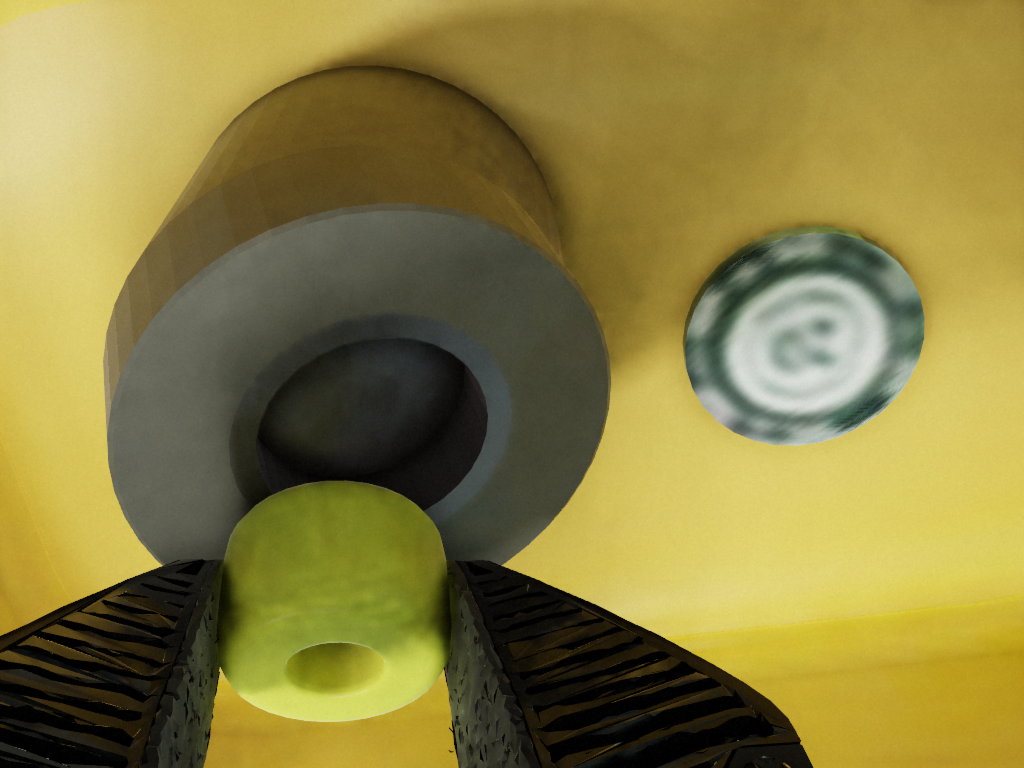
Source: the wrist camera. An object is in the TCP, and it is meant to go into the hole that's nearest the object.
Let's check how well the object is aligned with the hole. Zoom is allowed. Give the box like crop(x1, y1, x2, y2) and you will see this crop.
crop(110, 228, 650, 768)
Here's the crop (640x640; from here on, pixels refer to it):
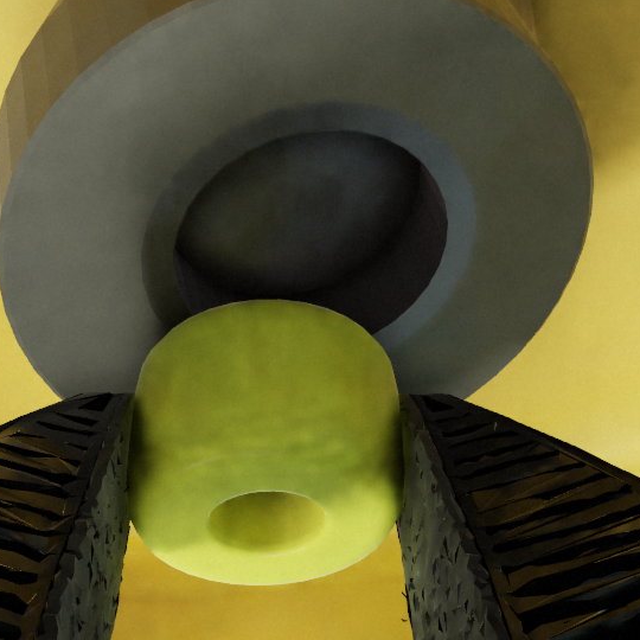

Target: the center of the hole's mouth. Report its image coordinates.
(314, 248)

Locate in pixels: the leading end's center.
(268, 370)

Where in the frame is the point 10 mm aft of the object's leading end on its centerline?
(267, 448)

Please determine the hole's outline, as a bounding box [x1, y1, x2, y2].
[174, 129, 448, 356]

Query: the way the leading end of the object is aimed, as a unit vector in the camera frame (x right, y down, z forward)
[-0.10, -0.71, 0.69]

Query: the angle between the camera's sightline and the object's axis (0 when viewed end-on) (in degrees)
52.8

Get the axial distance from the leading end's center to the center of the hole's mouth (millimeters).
5.6

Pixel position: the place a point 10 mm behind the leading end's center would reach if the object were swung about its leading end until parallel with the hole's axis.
(285, 433)

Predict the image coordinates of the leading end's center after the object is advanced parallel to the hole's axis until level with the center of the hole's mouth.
(258, 338)

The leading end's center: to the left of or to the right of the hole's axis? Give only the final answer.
left

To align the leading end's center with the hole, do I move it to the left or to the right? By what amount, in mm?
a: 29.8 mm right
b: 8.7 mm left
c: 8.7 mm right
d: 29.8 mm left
c

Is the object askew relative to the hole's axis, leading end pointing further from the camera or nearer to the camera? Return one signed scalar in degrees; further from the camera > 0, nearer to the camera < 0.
-9.0

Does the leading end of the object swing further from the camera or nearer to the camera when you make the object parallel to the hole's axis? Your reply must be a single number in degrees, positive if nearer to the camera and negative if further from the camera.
-9.0

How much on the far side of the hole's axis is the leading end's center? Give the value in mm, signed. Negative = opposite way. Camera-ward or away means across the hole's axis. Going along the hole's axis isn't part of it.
9.8

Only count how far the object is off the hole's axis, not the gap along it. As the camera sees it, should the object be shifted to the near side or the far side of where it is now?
the near side

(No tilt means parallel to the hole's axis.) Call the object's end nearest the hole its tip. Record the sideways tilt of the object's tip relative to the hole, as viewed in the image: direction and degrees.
Right, 12.9°
